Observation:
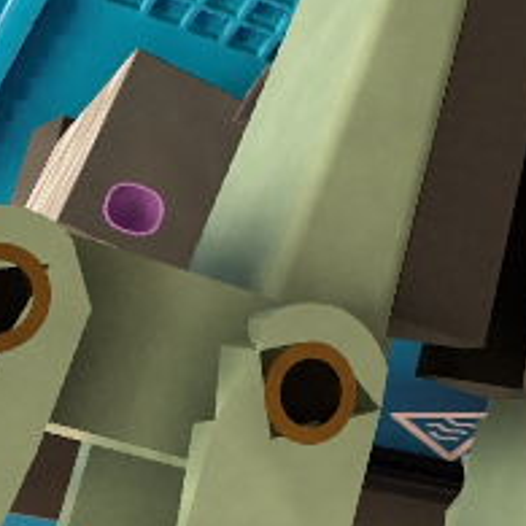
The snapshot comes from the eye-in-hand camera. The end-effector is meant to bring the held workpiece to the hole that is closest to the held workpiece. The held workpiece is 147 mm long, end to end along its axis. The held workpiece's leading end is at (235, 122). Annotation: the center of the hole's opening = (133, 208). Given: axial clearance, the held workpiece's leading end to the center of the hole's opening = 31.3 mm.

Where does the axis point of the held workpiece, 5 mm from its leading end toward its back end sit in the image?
(247, 112)

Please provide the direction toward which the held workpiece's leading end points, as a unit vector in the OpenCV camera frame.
[-0.48, 0.37, 0.79]

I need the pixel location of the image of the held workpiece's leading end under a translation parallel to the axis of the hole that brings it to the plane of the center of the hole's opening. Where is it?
(166, 181)

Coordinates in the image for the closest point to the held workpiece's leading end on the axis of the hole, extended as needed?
(200, 152)

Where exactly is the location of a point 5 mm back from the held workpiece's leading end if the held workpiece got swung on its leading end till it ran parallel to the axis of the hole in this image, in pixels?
(247, 111)

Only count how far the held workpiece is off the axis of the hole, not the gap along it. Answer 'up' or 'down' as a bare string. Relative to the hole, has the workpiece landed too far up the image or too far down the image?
up
